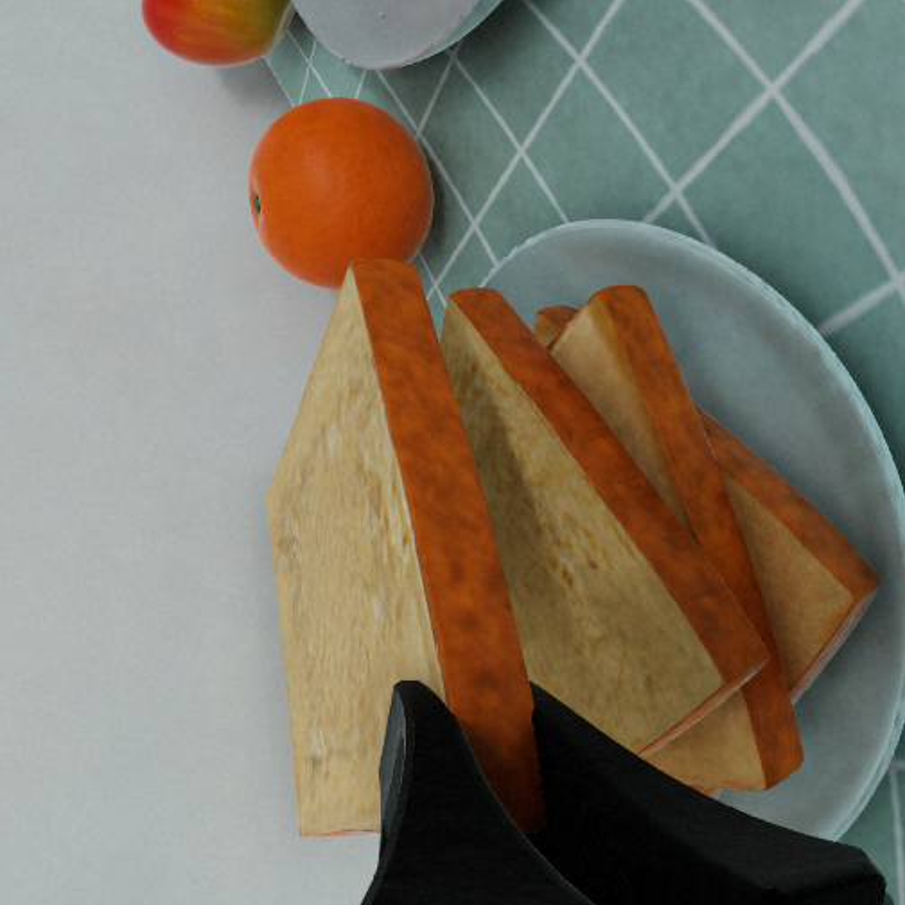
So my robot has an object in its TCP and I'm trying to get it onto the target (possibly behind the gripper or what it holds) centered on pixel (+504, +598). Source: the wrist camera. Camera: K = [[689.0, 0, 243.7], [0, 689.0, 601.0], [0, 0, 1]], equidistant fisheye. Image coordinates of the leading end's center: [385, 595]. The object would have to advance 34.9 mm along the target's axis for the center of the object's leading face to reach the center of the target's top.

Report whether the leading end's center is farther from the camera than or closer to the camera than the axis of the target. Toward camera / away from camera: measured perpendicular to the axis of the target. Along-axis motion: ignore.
closer

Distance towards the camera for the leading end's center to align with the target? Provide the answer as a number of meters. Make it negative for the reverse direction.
-0.0064

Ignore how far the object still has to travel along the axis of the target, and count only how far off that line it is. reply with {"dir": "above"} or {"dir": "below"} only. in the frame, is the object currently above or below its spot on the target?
{"dir": "above"}

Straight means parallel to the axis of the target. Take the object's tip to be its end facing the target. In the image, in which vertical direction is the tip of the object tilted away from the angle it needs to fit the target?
Down

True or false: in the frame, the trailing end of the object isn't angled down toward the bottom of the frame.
True

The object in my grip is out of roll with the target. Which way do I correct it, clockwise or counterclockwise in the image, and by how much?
Counterclockwise, by 15°.

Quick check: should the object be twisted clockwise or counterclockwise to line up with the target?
counterclockwise
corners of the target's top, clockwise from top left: [446, 293], [742, 682], [524, 839], [384, 560]
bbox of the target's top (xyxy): [384, 293, 742, 839]
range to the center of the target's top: 18.9 cm
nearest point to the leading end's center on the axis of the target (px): [389, 637]
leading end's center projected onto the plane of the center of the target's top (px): [503, 558]
